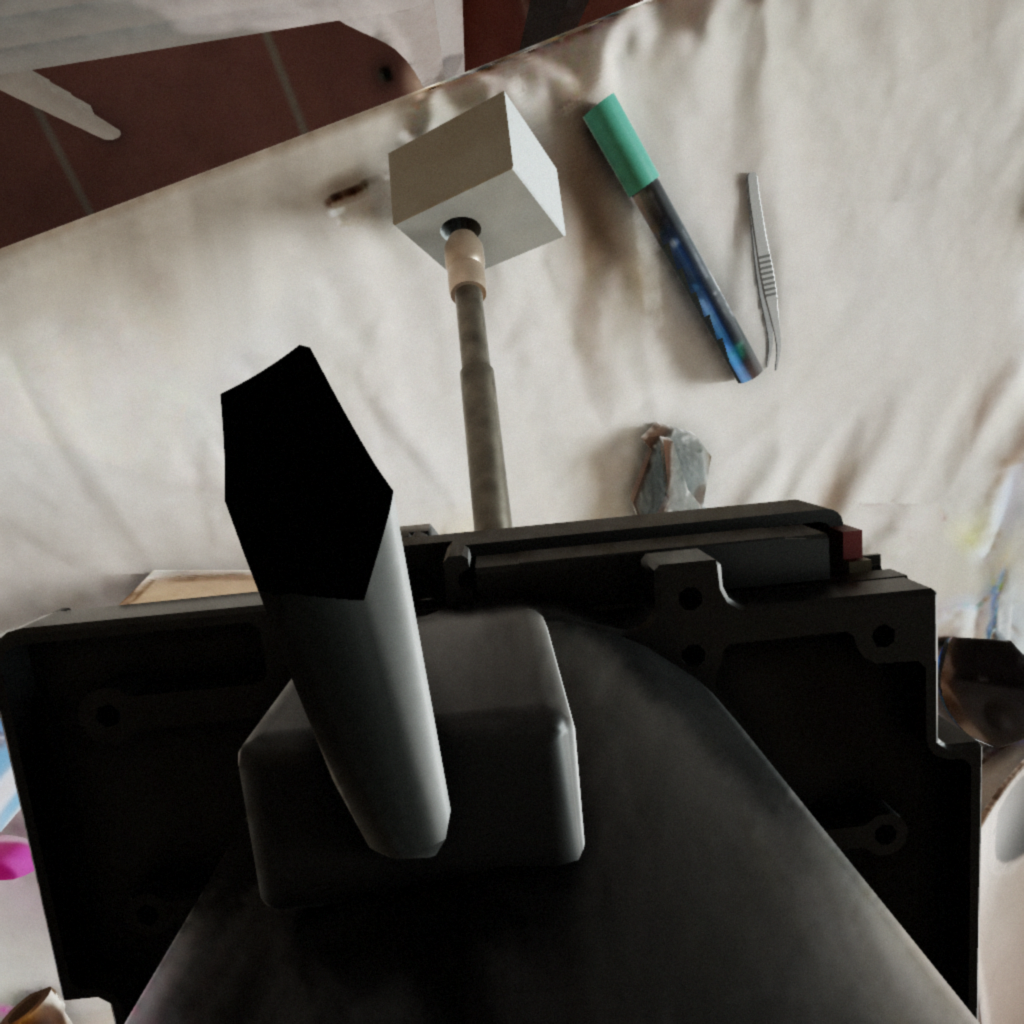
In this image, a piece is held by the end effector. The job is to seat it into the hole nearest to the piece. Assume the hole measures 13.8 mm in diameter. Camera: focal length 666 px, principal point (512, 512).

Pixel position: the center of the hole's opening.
(460, 230)
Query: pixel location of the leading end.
(462, 238)
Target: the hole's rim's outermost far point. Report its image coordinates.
(462, 243)
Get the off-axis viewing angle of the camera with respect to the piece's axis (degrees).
40.7 degrees
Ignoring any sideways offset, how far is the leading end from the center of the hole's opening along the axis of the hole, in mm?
2.9 mm
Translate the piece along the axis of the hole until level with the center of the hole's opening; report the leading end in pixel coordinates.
(461, 231)
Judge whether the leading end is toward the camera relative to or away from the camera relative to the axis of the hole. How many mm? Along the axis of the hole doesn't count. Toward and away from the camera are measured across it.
away, 0.4 mm
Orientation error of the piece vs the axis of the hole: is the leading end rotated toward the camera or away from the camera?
away
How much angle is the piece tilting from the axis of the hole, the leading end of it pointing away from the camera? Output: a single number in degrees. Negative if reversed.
13.1
